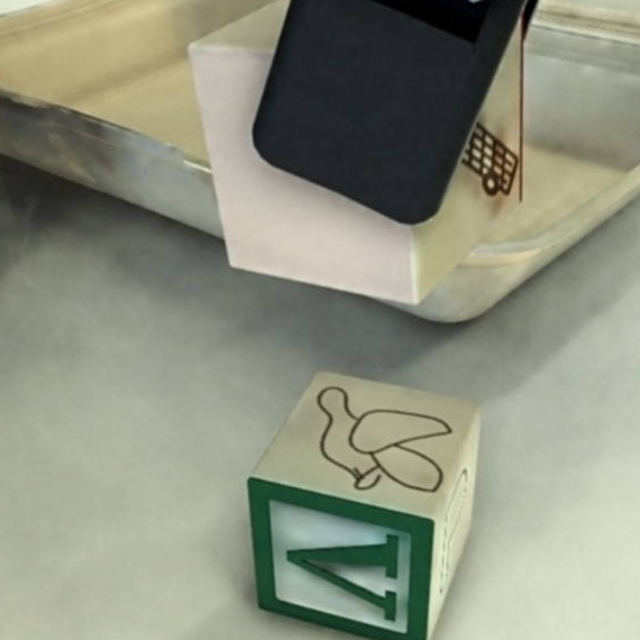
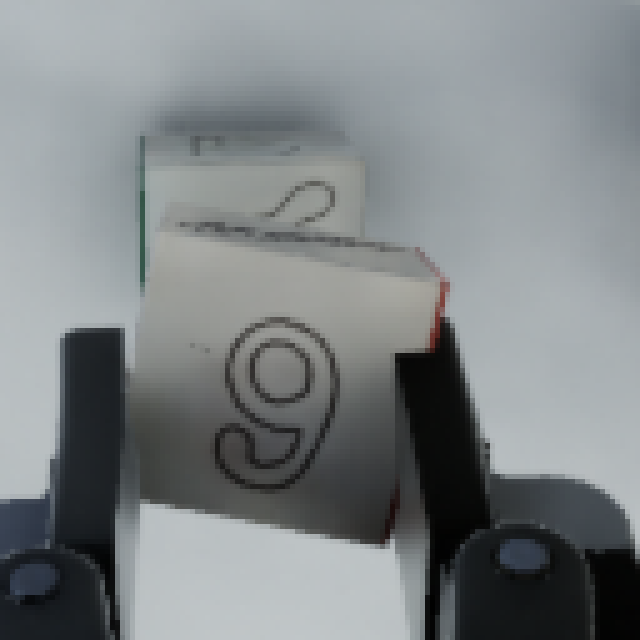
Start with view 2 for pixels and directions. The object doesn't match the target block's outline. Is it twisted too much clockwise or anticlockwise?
clockwise

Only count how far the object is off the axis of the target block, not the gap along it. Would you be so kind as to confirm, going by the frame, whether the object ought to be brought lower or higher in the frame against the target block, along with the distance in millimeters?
Higher, 1 mm

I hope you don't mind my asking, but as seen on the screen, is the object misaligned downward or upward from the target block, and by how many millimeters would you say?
Downward, 1 mm

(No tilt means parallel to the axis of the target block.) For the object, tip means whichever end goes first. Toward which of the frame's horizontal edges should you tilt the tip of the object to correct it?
Toward the top edge

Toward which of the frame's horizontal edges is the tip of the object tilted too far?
Toward the bottom edge
